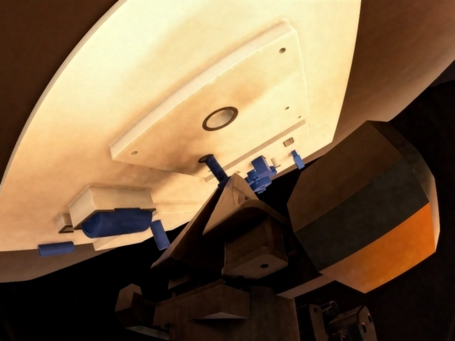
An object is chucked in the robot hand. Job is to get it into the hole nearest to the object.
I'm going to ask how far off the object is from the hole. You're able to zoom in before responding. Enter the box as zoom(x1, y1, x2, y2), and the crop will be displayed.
zoom(170, 120, 270, 220)
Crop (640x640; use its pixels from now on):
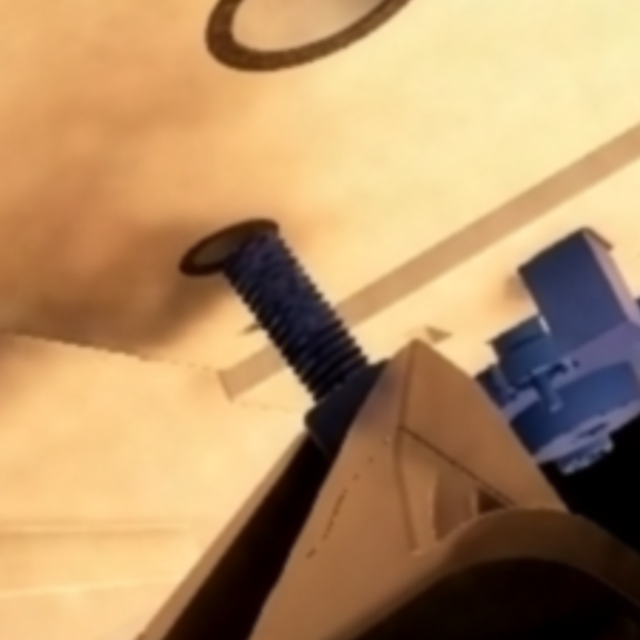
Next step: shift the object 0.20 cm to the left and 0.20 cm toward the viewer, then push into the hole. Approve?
Not yet. That move goes the wrong way. Tilt the object's tail end 10° to the left and 6° toward the viewer, pivoting on its leading end. Move the object 0.20 cm to the left and 0.20 cm away from the viewer. Then slide it straight in.
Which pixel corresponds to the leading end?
[248, 249]
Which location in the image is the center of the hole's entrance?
[229, 248]
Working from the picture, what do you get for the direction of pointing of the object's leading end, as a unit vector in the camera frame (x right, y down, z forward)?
[-0.57, -0.80, 0.16]
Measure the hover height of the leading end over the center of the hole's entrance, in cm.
0.18
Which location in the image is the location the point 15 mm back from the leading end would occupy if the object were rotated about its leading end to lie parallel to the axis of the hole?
[300, 362]
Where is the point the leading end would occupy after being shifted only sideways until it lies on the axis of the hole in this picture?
[235, 261]
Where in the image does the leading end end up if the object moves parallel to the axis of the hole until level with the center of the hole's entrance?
[242, 235]
